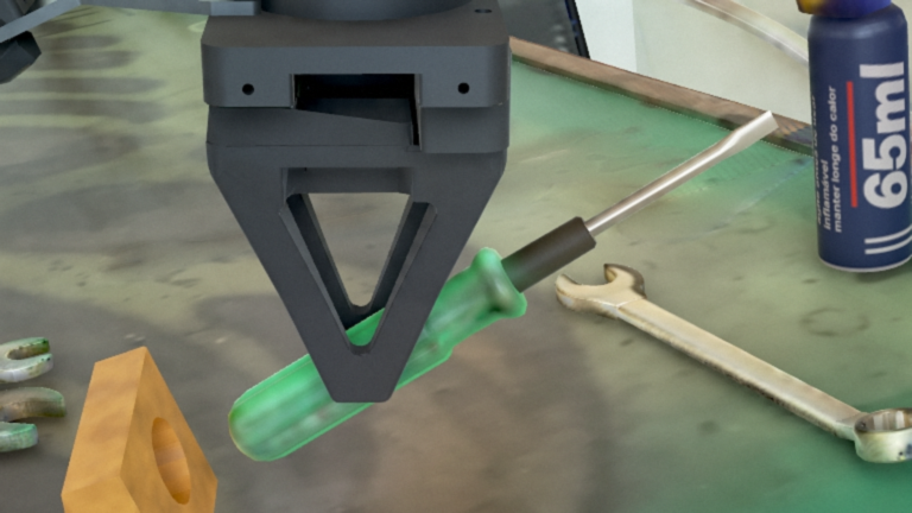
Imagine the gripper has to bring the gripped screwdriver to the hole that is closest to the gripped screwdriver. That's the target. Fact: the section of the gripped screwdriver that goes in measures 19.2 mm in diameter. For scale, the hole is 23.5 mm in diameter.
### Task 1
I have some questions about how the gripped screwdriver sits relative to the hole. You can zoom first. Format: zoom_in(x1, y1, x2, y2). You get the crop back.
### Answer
zoom_in(60, 183, 390, 513)
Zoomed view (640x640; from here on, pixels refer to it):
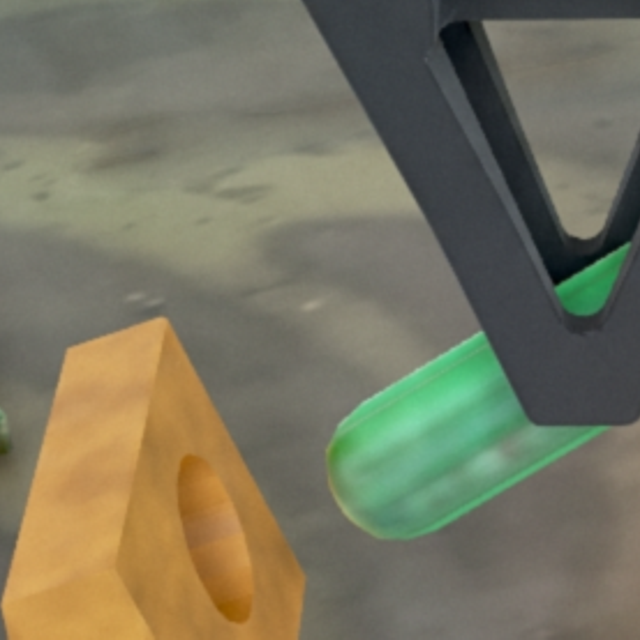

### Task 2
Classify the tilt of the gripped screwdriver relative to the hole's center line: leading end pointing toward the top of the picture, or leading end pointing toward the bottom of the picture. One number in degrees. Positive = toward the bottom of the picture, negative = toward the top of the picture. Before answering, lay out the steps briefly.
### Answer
Leading end at [343, 500]
20 mm back along its center line: [468, 425]
If it were straight, that would be at [483, 454]
The difference has a component of 32.5 px toward the top of the picture
At about 7.56 px/mm, that's 32.5 / 7.56 = 4.3 mm
Its tail end leans asin(4.3 / 20) = 12° that way, so its leading end points toward the bottom of the picture
=> +12
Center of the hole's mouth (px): [215, 538]
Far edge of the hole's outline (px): [242, 530]
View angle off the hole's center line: 72°
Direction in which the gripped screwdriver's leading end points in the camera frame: [-0.85, 0.51, 0.14]
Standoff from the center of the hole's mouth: 18.4 mm
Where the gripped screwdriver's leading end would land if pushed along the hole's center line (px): [215, 541]
